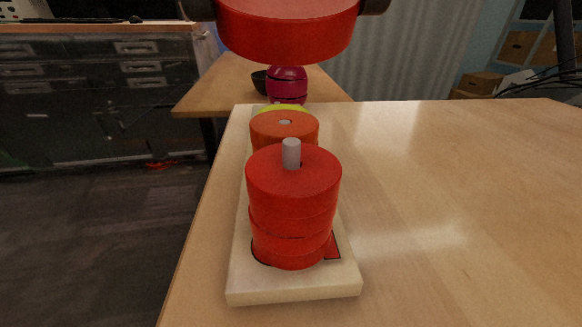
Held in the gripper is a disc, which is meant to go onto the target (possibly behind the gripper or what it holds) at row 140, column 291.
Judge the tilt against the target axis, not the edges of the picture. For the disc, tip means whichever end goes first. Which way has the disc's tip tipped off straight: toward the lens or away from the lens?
Away from the lens, by 22°.
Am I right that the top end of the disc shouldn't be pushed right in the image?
Yes
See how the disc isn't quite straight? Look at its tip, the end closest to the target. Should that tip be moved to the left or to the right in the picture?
Right
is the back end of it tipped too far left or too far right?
right
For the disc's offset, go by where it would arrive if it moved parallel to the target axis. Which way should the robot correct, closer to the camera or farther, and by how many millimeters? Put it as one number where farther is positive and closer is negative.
-1.8 mm
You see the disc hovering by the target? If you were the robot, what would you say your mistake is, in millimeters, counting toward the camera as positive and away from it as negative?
-1.8 mm
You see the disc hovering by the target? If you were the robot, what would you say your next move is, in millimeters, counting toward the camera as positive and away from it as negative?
+1.8 mm
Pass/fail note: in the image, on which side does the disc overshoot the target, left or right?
Left
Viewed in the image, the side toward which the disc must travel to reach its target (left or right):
Right
